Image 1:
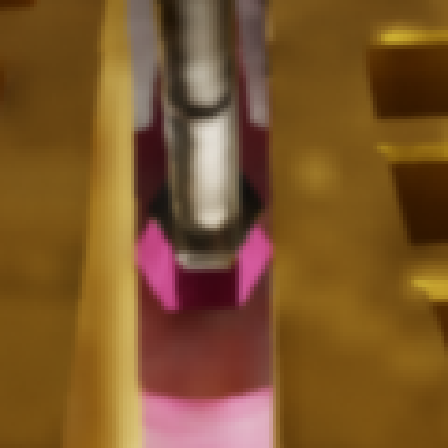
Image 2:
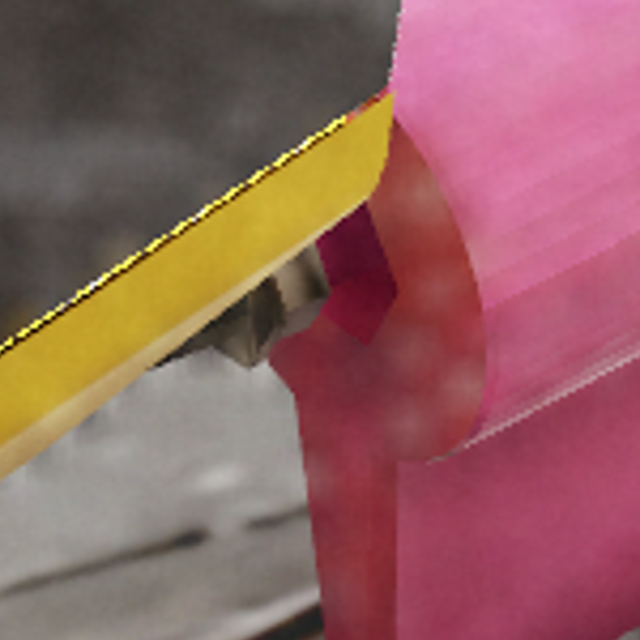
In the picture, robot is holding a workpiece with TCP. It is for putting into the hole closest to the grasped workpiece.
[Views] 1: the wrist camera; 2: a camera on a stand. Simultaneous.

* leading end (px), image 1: (207, 232)
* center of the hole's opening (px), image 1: (202, 251)
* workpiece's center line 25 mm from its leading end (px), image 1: (197, 61)
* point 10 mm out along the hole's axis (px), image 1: (198, 183)
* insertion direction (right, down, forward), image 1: [0.08, 0.63, 0.78]
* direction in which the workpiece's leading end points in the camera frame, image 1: [0.08, 0.56, 0.83]
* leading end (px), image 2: (290, 266)
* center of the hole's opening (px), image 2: (332, 248)
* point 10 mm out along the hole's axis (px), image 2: (186, 320)
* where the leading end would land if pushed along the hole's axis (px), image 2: (326, 248)
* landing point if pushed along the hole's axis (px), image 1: (208, 248)
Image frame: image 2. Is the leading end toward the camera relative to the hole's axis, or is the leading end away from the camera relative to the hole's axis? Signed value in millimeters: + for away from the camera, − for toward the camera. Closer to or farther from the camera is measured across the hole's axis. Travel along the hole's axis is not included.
0.5
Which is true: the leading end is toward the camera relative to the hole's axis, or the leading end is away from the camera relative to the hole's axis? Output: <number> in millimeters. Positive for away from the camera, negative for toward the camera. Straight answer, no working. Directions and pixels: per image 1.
0.2
